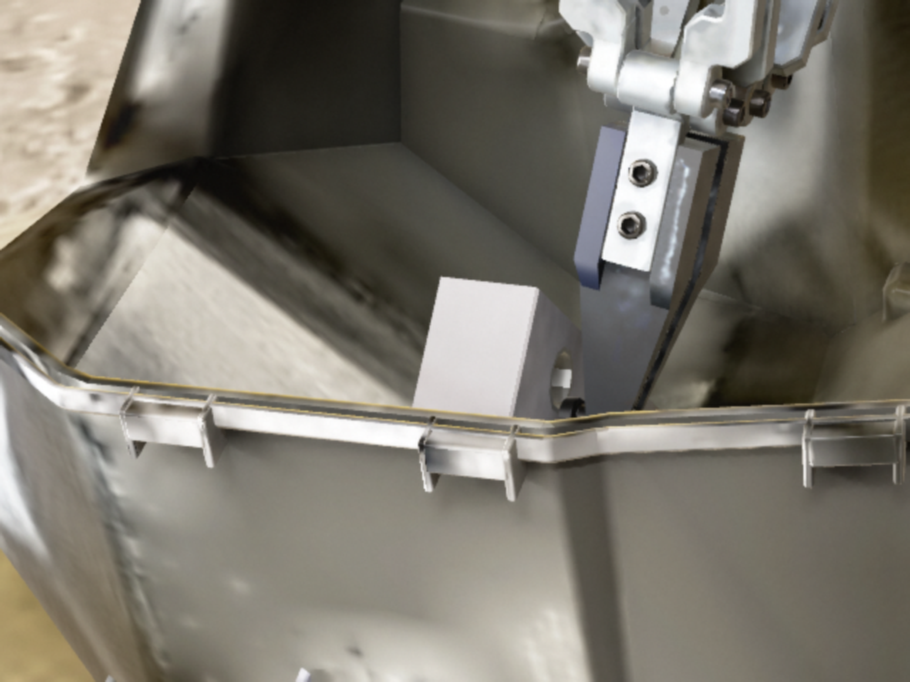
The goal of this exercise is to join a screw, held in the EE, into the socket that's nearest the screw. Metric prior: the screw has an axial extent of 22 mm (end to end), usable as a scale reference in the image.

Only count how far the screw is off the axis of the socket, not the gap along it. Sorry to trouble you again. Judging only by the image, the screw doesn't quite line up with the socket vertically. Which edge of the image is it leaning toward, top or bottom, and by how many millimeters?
Bottom, 6.5 mm
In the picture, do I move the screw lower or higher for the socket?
Move it higher in the picture.
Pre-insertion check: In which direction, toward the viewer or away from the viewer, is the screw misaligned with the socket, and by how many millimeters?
Away from the viewer, 1.6 mm
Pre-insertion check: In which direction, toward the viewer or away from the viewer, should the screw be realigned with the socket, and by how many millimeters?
Toward the viewer, 1.6 mm
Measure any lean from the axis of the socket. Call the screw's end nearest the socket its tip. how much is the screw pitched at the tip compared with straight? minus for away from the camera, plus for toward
-6°
